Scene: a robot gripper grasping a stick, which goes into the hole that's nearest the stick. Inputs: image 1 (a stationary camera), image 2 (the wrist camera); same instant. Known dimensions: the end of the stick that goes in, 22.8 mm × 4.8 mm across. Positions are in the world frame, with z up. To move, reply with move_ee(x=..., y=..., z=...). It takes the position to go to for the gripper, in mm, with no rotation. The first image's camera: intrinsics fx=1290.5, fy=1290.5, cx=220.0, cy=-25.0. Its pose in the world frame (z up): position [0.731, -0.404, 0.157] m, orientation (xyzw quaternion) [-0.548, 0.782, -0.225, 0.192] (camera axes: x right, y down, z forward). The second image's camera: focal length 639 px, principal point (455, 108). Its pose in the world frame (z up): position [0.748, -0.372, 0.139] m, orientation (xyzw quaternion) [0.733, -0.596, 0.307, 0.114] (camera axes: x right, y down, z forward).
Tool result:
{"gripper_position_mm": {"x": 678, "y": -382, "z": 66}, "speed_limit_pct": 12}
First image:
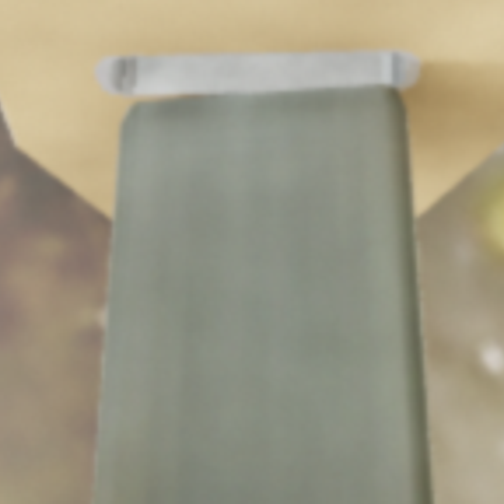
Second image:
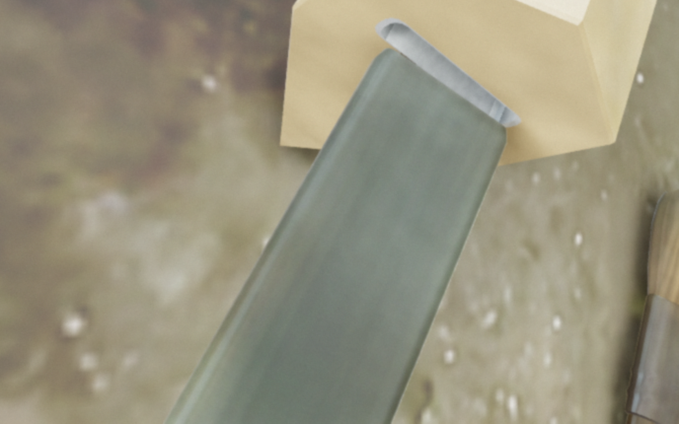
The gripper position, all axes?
{"x": 678, "y": -382, "z": 66}
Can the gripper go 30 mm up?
move_ee(x=678, y=-382, z=96)
